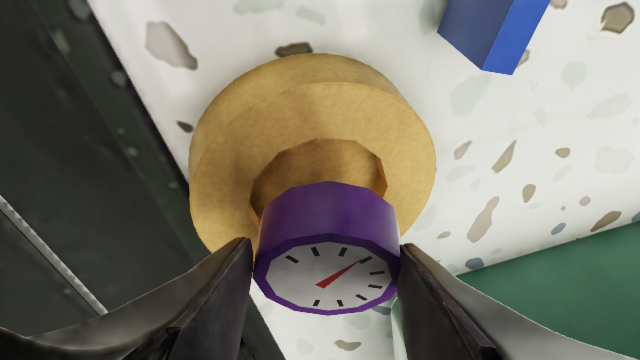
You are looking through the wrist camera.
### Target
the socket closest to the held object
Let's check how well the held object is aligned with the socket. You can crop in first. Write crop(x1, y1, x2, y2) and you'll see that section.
crop(170, 50, 480, 360)
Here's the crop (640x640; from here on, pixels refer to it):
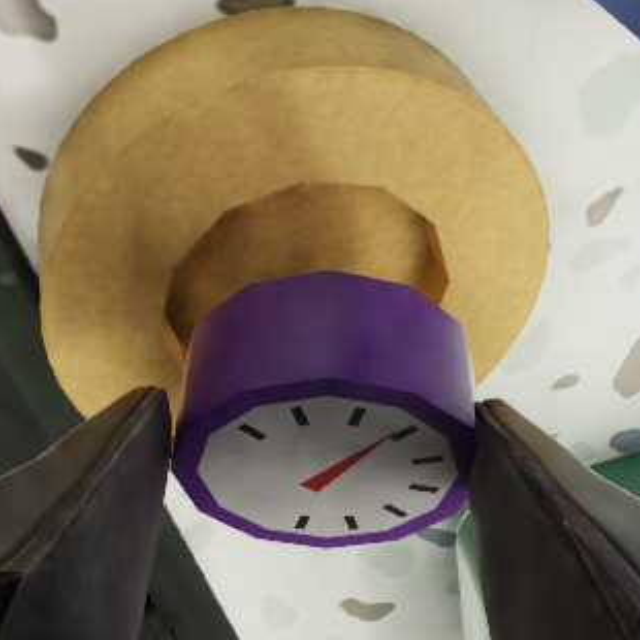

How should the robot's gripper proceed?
Swing the held object's back end 16° right and 4° closer to the camera, pivoting on its leading end. Then slide it straight in.

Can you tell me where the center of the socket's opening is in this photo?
(308, 305)

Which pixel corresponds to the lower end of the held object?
(328, 367)

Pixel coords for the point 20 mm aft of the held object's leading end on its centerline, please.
(327, 473)

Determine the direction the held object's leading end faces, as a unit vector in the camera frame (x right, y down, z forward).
[0.02, -0.72, 0.69]

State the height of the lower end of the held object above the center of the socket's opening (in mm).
16.6 mm

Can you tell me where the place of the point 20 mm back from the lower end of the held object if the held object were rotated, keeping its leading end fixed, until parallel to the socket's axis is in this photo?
(361, 459)

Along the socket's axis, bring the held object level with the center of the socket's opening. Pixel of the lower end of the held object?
(304, 304)
